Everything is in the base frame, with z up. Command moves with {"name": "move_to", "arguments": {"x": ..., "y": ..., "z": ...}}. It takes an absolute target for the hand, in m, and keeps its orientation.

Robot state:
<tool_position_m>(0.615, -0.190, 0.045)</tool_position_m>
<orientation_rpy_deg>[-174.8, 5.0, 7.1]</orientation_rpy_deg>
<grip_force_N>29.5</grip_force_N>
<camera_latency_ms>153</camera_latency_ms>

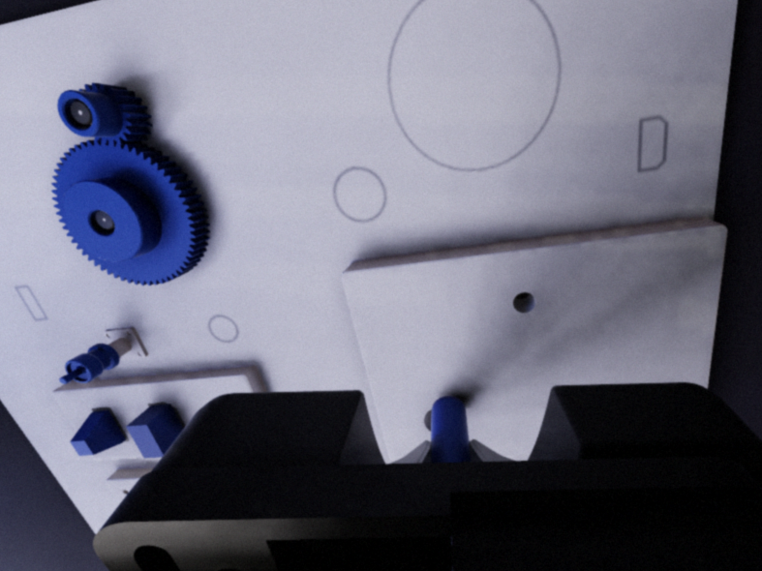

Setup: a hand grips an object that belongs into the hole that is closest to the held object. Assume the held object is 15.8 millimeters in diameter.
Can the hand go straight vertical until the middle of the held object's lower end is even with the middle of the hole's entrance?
{"name": "move_to", "arguments": {"x": 0.615, "y": -0.190, "z": 0.041}}
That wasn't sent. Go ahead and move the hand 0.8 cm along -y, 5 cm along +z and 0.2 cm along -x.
{"name": "move_to", "arguments": {"x": 0.613, "y": -0.198, "z": 0.095}}
